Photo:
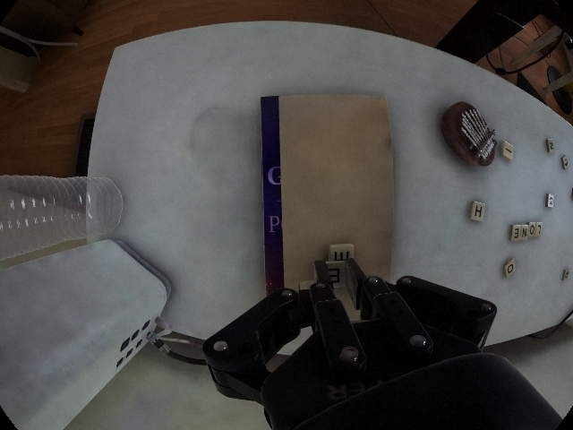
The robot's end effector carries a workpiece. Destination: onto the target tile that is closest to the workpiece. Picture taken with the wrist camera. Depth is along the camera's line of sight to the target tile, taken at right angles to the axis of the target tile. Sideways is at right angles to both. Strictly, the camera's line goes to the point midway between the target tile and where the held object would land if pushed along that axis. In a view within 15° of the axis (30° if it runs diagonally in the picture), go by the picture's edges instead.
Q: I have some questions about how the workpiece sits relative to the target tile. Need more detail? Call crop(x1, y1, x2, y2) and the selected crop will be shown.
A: crop(280, 220, 380, 320)
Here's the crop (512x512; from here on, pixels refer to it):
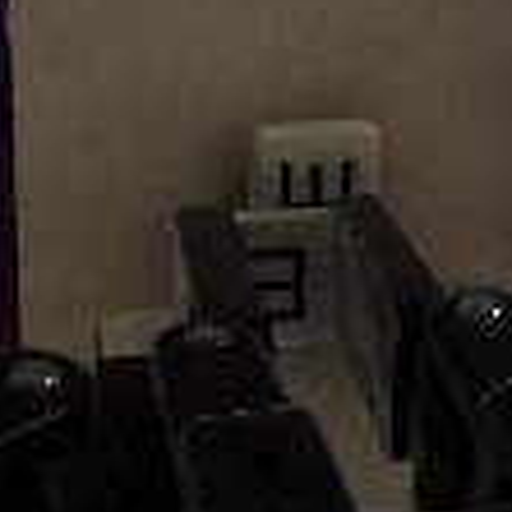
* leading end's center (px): [271, 272]
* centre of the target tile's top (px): [315, 189]
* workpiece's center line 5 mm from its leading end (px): [277, 284]
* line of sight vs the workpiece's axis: 21°
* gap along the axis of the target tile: 9.4 mm
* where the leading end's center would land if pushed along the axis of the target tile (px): [264, 252]
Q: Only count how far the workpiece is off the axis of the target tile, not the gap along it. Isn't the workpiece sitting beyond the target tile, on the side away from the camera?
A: Yes
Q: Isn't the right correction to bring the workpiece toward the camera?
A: Yes
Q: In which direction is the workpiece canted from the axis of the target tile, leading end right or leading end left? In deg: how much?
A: Unclear from this view: somewhere between 8° left and 20° right. I'd look again from closer, or from another side.
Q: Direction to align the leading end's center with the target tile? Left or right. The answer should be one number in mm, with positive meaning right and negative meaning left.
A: 11.0
